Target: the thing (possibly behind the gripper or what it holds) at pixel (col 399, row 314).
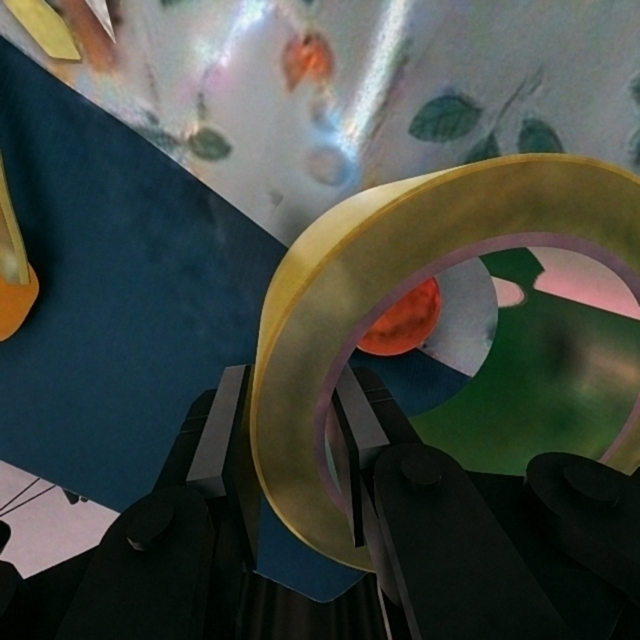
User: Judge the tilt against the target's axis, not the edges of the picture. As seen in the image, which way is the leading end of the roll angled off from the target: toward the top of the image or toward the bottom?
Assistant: top
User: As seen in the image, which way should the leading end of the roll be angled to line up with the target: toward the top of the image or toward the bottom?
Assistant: bottom
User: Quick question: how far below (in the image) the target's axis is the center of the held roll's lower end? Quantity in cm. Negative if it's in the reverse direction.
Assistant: +0.61
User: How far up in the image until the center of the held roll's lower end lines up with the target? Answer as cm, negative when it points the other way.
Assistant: +0.61
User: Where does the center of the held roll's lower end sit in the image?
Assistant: [404, 336]
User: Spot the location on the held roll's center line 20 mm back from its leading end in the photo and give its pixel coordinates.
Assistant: [430, 361]
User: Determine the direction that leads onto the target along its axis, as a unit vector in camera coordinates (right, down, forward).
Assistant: [-0.02, -0.25, 0.97]
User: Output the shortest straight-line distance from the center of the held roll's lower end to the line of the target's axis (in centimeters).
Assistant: 0.61
